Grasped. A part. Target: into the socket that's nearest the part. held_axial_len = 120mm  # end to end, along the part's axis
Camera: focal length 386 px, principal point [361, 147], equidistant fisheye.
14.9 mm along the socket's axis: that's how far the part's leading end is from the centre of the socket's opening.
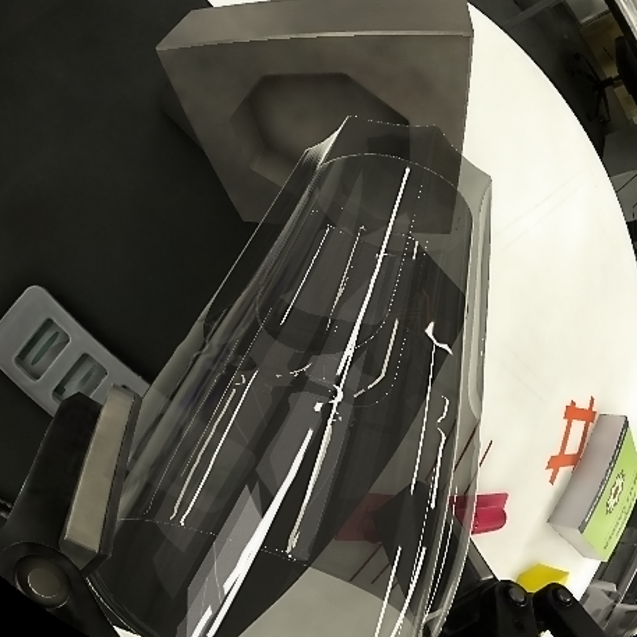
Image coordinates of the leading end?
[396, 186]

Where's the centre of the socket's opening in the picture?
[319, 147]

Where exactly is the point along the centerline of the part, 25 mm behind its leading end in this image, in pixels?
[375, 255]

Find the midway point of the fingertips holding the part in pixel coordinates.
[273, 449]

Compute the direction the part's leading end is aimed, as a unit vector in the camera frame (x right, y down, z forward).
[0.29, -0.69, 0.66]

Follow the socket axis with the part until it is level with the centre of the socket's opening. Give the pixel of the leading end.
[399, 152]

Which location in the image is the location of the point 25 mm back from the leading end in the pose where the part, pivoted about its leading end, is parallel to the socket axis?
[389, 258]

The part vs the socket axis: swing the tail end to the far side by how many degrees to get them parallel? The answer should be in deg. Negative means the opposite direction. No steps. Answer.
-1

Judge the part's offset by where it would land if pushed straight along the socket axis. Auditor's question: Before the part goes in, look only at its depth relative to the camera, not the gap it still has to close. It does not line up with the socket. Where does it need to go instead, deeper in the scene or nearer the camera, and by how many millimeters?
Deeper in the scene, 5 mm

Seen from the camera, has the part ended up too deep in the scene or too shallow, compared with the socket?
Too shallow

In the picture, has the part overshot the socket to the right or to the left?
It has overshot to the right.

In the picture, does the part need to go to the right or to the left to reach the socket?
It needs to go to the left.

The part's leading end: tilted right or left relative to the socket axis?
right

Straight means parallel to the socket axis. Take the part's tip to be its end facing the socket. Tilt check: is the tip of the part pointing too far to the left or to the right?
right

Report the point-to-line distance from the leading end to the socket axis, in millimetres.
28
